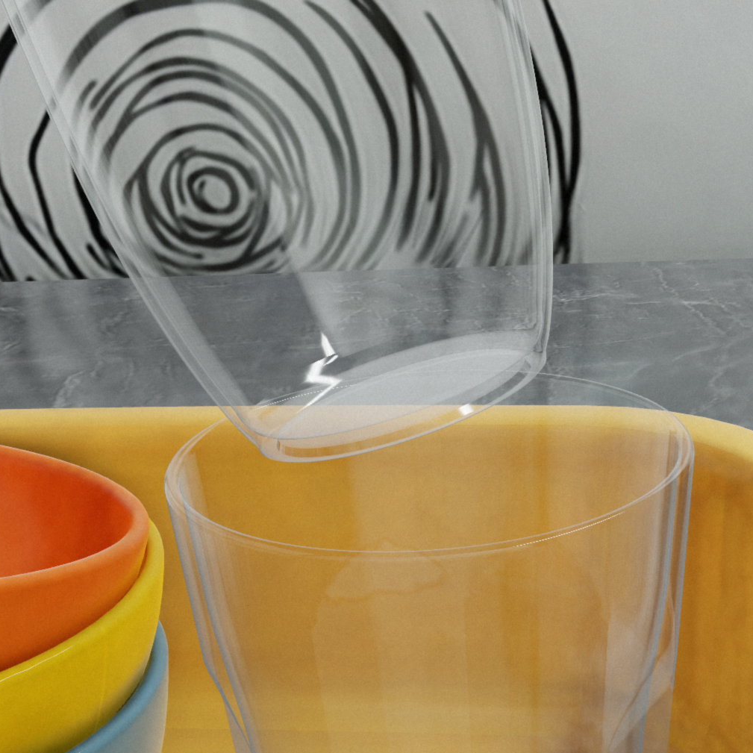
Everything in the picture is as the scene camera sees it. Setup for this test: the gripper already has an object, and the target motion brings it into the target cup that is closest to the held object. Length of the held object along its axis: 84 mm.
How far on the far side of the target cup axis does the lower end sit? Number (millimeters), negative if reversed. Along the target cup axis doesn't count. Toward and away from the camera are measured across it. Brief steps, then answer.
Lower end at (403, 404), target cup at (428, 451)
Gap along the axis ≈ 8.6 mm
Pushed straight in, it lands at (407, 456)
Its miss has a component of 3.0 px towards the camera
Scale that way ≈ 2.21 px/mm
Offset = 3.0 / 2.21 = 1.4 mm
So: -1.4
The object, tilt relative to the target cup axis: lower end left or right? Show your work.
Lower end at (403, 404)
50 mm back along its center line: (299, 94)
If it were straight, that would be at (379, 83)
The difference has a component of 81.6 px left
At about 6.77 px/mm, that's 81.6 / 6.77 = 12.1 mm
Its back end leans asin(12.1 / 50) = 14° that way, so its lower end points right
So: right
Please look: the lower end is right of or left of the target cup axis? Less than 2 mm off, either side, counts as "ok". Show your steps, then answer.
Lower end at (403, 404), target cup at (428, 451)
Gap along the axis ≈ 8.6 mm
Pushed straight in, it lands at (407, 456)
Its miss has a component of 21.4 px left
Scale that way ≈ 6.35 px/mm
Offset = 21.4 / 6.35 = 3.4 mm
So: left
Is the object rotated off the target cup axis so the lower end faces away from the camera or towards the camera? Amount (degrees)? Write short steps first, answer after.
If it were straight, the object would be seen about 71° from end-on
It's seen about 77° from end-on
Its back end leans 77 - 71 = 6° away from the camera, so its lower end points towards the camera
So: 6° towards
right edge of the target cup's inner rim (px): (678, 433)
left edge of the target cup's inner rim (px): (177, 469)
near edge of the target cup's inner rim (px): (436, 549)
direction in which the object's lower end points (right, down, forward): [0.30, 0.91, 0.27]
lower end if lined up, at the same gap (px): (424, 400)
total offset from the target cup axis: 3.6 mm
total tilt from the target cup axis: 15°
